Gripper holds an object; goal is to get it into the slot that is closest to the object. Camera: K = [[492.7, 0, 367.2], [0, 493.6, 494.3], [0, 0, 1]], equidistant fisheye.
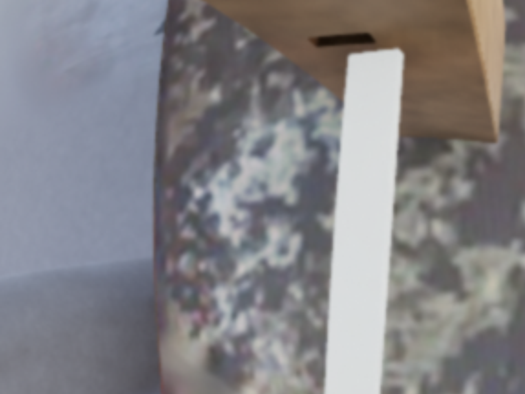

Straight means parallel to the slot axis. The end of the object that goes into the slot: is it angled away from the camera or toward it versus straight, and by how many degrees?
Away from the camera, 8°
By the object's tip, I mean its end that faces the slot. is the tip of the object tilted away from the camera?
yes
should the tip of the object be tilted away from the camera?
no
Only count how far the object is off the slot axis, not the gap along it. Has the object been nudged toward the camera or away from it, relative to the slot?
Toward it
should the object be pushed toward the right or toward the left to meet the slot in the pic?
toward the left
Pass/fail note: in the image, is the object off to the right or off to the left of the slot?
Off to the right
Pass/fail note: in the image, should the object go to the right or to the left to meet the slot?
To the left
